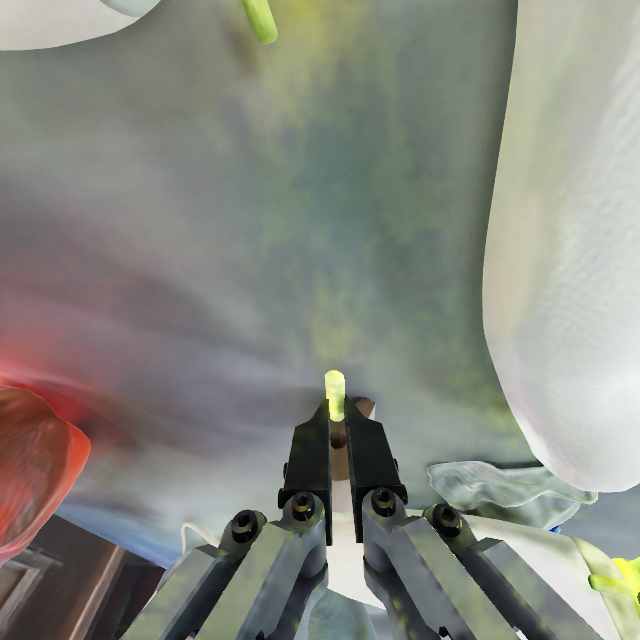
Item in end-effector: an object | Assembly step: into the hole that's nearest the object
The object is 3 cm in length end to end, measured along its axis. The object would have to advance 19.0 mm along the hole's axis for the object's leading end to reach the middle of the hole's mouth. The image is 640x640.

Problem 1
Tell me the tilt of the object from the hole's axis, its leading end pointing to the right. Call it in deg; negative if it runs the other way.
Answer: 0
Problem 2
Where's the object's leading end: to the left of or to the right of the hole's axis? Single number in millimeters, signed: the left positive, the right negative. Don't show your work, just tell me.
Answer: -0.3
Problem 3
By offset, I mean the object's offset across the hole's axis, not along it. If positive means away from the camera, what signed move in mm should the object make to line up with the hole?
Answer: -1.6 mm
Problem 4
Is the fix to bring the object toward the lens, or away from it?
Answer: Toward the lens, 1.6 mm.
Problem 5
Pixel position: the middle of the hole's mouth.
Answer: [337, 440]
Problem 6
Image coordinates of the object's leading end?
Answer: [336, 416]
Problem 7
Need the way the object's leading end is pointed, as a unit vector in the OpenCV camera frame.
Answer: [0.07, 0.82, 0.57]
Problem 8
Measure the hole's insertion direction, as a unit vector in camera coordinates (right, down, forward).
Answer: [0.06, 0.82, 0.57]
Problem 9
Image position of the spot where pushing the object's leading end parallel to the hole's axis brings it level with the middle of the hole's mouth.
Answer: [337, 437]
